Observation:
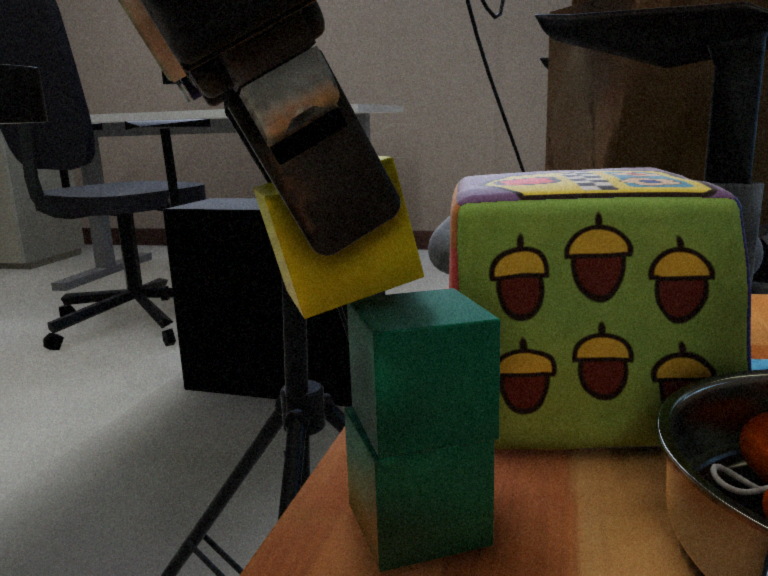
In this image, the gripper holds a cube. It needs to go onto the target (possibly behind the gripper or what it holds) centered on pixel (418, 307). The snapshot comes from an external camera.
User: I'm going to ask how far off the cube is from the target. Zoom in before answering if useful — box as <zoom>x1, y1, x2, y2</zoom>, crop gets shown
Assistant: <zoom>180, 60, 610, 490</zoom>
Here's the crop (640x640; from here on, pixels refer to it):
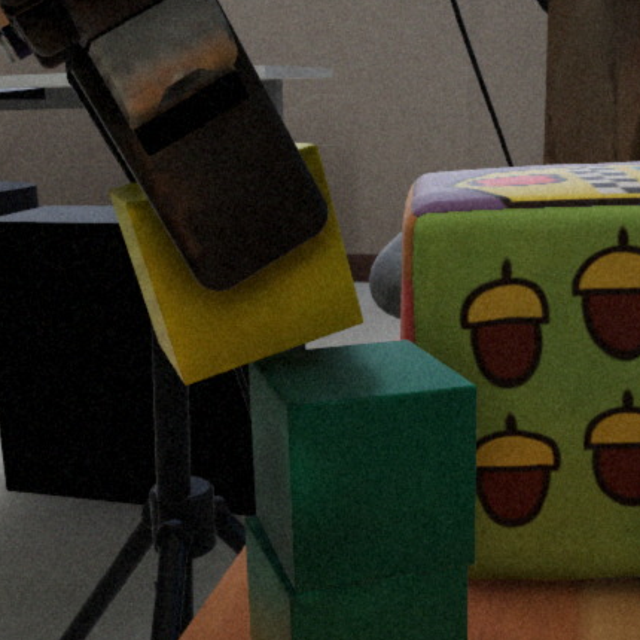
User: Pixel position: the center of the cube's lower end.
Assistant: (255, 334)
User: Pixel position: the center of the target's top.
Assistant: (354, 368)
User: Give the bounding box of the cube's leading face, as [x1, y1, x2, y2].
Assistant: [159, 292, 364, 386]
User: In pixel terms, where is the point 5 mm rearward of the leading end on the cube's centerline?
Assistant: (246, 306)
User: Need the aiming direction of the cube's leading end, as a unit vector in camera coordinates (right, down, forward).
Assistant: [0.26, 0.92, 0.29]
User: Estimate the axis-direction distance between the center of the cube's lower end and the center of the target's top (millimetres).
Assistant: 3.8 mm
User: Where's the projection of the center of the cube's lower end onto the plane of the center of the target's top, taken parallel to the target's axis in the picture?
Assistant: (256, 356)
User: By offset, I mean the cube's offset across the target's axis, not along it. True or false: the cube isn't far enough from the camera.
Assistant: False
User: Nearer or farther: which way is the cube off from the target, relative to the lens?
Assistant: Farther
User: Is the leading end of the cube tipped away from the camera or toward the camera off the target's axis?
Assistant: away
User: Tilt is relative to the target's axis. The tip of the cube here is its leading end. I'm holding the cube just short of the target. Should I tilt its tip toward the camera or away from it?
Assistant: Toward the camera.
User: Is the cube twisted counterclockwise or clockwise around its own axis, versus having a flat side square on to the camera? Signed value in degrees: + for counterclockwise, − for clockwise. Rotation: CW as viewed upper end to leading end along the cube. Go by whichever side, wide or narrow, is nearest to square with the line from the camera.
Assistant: 9
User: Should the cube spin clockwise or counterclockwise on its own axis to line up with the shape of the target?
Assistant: clockwise
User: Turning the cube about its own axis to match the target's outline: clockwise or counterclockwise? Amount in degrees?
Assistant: clockwise, 2°
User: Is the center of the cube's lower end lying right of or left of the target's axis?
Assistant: left
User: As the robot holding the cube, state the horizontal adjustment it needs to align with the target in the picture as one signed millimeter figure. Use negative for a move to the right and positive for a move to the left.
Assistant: -16.0 mm
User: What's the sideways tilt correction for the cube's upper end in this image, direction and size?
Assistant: Right, 13°
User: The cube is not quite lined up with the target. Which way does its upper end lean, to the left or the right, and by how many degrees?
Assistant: To the left, 13°
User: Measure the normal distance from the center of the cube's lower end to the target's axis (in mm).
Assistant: 18.5 mm
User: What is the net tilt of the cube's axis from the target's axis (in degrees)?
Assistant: 13°
